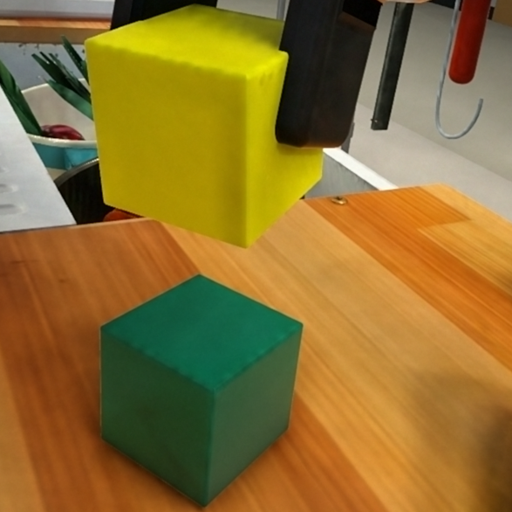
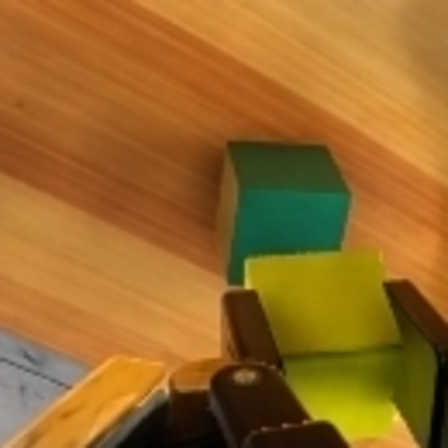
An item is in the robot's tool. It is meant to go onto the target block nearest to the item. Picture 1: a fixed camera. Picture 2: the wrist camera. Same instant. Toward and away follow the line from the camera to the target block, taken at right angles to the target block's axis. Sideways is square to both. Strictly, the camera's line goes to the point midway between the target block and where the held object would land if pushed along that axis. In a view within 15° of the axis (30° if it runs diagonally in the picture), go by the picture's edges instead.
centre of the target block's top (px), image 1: [205, 323]
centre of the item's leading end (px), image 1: [218, 191]
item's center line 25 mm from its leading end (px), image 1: [215, 58]
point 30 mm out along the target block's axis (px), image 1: [215, 186]
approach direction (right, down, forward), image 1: [-0.13, 0.89, 0.44]
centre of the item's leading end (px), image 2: [309, 301]
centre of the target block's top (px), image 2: [289, 241]
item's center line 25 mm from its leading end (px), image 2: [328, 384]
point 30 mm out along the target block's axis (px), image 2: [312, 312]
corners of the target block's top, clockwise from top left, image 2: [239, 188], [354, 194], [333, 290], [225, 287]
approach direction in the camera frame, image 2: [-0.04, -0.53, 0.85]
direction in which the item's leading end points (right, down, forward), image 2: [-0.03, -0.63, 0.78]
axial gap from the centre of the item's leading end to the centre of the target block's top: 28.3 mm
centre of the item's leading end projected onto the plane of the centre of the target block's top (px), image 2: [287, 235]
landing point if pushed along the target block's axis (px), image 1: [208, 318]
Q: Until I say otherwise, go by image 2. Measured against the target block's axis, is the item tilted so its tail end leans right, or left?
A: left
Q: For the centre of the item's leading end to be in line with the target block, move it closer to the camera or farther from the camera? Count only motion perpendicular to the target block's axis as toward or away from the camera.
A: farther
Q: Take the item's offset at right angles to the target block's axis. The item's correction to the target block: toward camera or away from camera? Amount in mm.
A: Away from camera, 1.9 mm.
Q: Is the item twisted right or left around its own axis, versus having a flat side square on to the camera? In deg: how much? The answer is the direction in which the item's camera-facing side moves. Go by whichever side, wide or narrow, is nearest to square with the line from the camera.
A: right, 13 degrees
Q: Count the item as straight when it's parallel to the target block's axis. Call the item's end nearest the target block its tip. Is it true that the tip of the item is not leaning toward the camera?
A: No
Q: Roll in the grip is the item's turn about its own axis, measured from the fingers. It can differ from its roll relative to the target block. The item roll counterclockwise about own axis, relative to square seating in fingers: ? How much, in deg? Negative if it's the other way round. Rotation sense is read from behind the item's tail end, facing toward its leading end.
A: 2
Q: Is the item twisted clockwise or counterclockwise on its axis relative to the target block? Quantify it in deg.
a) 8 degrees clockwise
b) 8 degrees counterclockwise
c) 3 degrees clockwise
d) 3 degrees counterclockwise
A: b
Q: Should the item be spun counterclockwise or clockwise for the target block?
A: Clockwise
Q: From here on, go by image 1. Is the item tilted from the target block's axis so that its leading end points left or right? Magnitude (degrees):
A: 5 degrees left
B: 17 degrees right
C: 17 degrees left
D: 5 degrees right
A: D
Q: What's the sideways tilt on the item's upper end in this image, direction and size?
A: Left, 5°
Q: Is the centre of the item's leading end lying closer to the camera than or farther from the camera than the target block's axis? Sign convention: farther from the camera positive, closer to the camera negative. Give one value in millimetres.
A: 1.8
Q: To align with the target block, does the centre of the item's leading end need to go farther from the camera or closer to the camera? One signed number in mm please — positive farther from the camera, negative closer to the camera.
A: -1.8
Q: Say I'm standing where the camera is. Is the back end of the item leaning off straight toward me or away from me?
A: Toward
